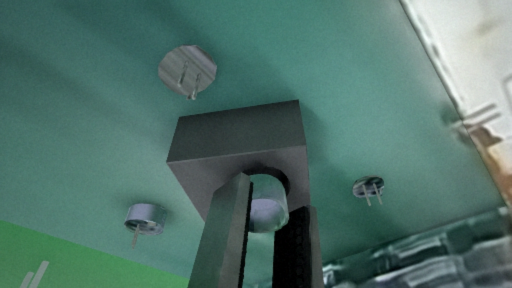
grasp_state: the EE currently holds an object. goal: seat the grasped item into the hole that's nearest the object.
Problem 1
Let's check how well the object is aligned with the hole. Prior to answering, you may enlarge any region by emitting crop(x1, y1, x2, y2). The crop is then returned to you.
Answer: crop(210, 140, 330, 260)
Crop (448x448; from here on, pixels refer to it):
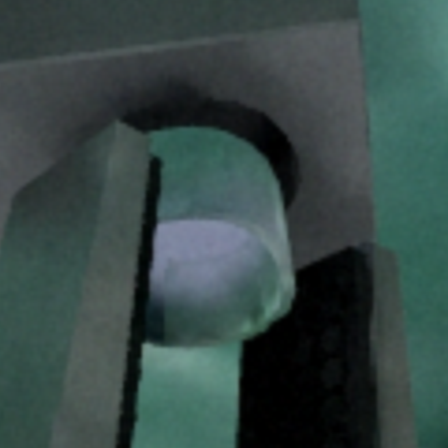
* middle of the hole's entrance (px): (199, 172)
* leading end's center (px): (187, 196)
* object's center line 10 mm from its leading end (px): (191, 264)
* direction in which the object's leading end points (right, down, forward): [-0.04, -0.66, 0.75]
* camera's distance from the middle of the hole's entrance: 13.4 cm
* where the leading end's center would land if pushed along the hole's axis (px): (186, 169)

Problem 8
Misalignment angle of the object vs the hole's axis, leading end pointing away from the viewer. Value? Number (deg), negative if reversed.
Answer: 5

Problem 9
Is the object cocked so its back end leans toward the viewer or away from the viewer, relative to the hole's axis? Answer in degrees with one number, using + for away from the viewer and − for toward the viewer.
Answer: -5

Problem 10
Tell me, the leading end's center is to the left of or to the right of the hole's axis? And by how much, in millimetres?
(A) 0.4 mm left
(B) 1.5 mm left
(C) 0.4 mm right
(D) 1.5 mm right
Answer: B

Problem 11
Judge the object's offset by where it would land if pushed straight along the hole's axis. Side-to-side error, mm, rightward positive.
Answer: -1.5 mm
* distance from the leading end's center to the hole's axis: 1.7 mm
